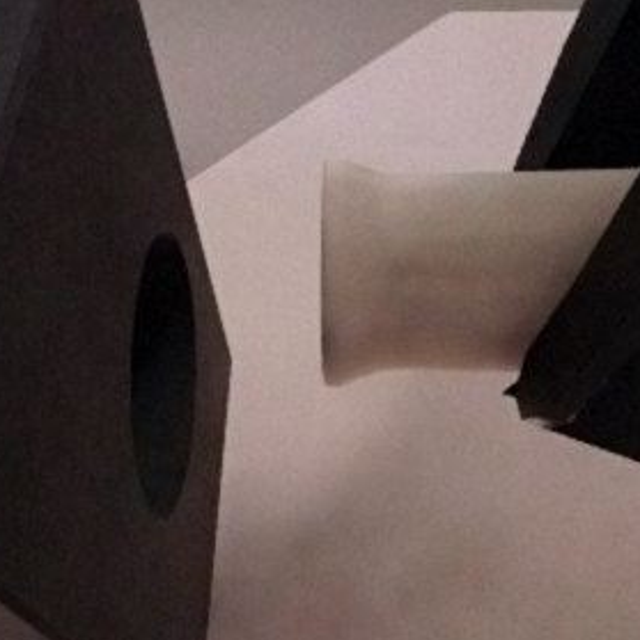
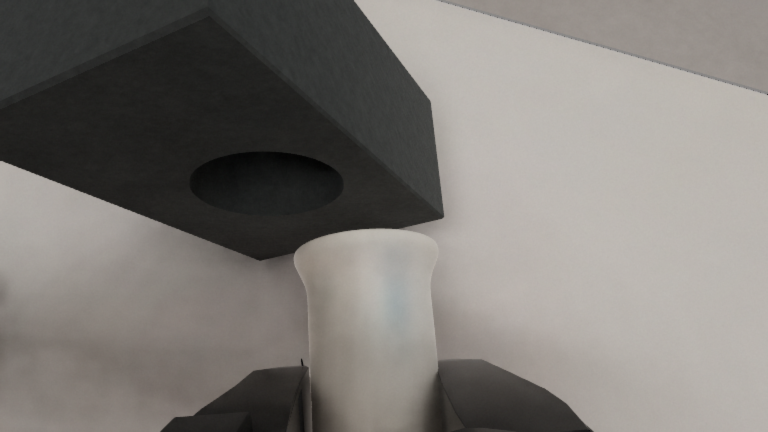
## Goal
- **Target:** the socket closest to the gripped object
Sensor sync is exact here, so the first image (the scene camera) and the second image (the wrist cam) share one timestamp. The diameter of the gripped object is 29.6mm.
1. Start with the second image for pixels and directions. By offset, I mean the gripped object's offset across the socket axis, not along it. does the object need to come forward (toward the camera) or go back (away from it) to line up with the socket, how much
back, 4 mm
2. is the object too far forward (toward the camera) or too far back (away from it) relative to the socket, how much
too far forward, 4 mm
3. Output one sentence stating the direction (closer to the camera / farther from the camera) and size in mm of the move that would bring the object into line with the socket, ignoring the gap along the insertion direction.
Move it 4 mm farther from the camera.
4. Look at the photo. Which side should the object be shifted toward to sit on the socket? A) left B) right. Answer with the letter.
A
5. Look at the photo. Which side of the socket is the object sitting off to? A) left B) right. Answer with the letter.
B
